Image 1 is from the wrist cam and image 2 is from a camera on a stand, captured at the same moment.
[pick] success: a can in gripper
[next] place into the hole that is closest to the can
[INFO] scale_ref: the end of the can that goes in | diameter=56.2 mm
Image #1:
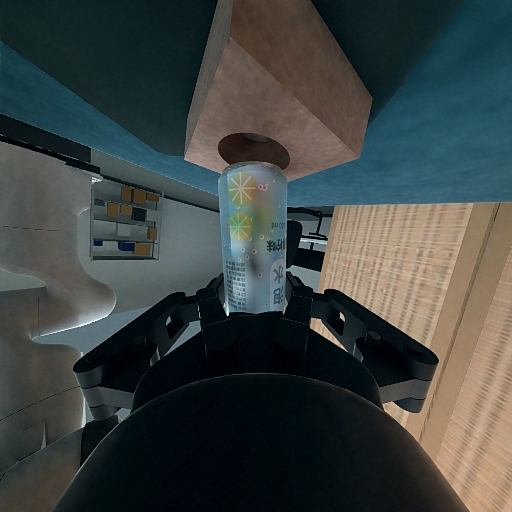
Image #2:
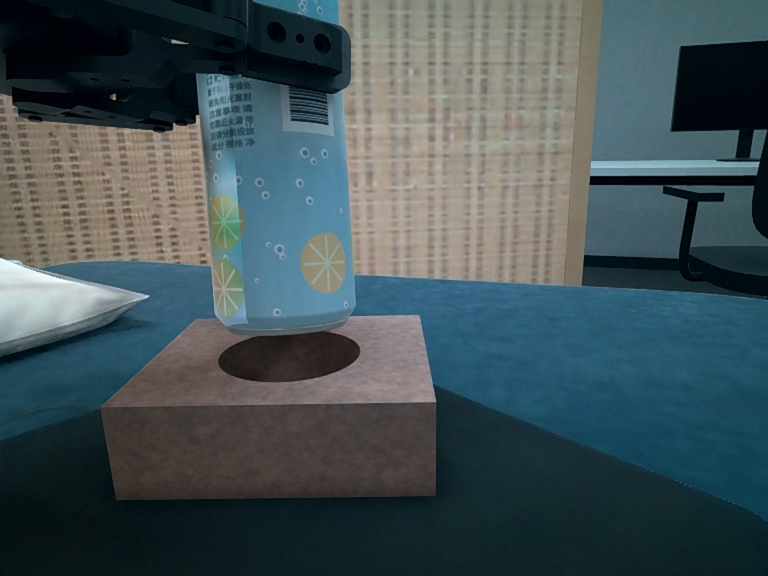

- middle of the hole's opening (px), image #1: (254, 158)
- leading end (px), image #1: (252, 173)
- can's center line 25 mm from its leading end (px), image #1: (252, 206)
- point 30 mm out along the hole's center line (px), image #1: (248, 196)
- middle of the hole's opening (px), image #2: (290, 353)
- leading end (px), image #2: (288, 326)
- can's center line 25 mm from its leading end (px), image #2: (284, 264)
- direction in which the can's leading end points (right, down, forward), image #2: [0.04, 1.00, 0.08]
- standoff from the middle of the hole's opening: 11.7 mm
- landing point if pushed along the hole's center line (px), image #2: (289, 352)
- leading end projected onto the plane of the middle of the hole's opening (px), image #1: (254, 158)

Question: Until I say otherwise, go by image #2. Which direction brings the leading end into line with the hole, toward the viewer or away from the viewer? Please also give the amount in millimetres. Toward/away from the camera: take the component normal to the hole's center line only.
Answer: toward, 0.4 mm

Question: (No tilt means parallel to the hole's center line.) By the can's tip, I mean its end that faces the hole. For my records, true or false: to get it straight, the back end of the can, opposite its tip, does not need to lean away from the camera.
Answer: True

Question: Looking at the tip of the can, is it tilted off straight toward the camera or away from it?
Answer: Toward

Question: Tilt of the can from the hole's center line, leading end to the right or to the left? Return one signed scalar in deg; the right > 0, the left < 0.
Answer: -1
